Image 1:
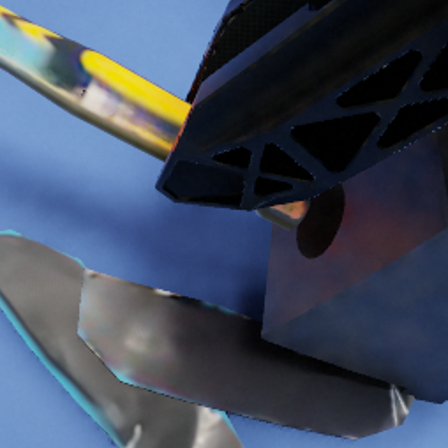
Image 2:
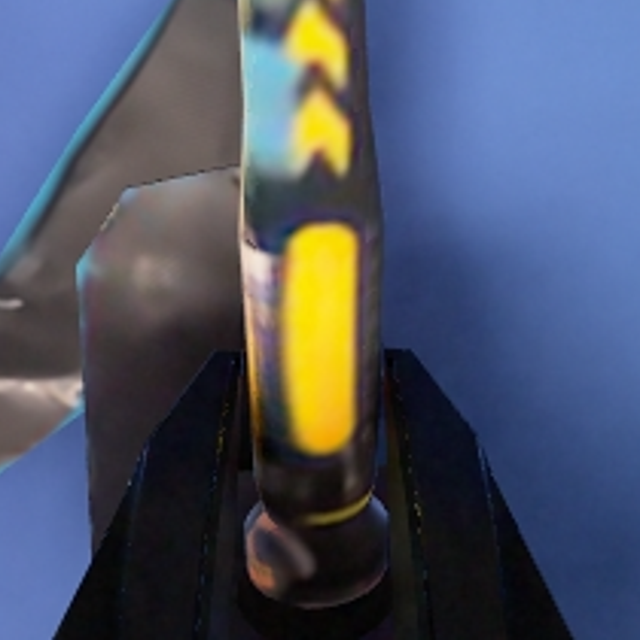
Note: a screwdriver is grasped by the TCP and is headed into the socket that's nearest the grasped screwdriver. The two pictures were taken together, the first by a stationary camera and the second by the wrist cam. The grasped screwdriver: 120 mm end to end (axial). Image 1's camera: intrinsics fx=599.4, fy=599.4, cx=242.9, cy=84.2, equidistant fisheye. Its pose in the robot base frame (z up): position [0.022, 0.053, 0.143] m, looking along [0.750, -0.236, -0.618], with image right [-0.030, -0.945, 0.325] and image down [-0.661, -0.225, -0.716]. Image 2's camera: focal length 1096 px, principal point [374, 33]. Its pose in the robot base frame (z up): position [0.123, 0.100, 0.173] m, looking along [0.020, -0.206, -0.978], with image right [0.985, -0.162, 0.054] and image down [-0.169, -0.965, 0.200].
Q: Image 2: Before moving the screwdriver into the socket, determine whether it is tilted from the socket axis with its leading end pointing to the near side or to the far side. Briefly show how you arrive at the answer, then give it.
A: Leading end at [317, 562]
50 mm back along its center line: [308, 252]
If it were straight, that would be at [299, 262]
The difference has a component of 10.2 px to the far side
At about 5.6 px/mm, that's 10.2 / 5.6 = 1.8 mm
Its back end leans asin(1.8 / 50) = 2° that way, so its leading end points to the near side
Final answer: near side
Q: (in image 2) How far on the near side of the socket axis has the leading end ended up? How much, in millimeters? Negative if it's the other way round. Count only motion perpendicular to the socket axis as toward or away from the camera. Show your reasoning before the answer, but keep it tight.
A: Image 2: leading end at [317, 562], socket at [318, 586]
Image 1: leading end at [298, 196], socket at [319, 217]
Let g be the gap along the axis, d the offset away from image 2's camera, and s the offset to the right in image 2
s ≈ 0.1 mm
In image 2 it looks 2.9 mm out along the axis: 0.59 g + 0.81 d = 2.9
In image 1 it looks 6.7 mm out along the axis: 0.87 g + 0.33 d + 0.37 s = 6.7
Solving: g = 8.7 mm, d = -2.8 mm
Final answer: 2.8
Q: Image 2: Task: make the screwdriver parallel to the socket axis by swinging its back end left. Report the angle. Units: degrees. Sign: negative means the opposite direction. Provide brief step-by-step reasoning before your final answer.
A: Leading end at [317, 562]
50 mm back along its center line: [308, 252]
If it were straight, that would be at [299, 262]
The difference has a component of 10.0 px right
At about 8.91 px/mm, that's 10.0 / 8.91 = 1.1 mm
Its back end leans asin(1.1 / 50) = 1° that way, so its leading end points left
Final answer: 1
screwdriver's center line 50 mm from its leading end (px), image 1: [102, 93]
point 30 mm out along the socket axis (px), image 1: [214, 162]
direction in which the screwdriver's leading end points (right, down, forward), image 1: [0.84, 0.48, 0.26]
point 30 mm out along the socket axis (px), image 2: [308, 429]
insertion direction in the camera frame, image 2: [0.02, 0.89, 0.45]
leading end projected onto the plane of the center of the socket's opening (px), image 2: [320, 605]
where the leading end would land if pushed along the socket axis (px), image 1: [327, 211]
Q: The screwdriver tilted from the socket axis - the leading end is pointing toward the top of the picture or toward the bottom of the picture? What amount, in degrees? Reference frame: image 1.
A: up, 1°
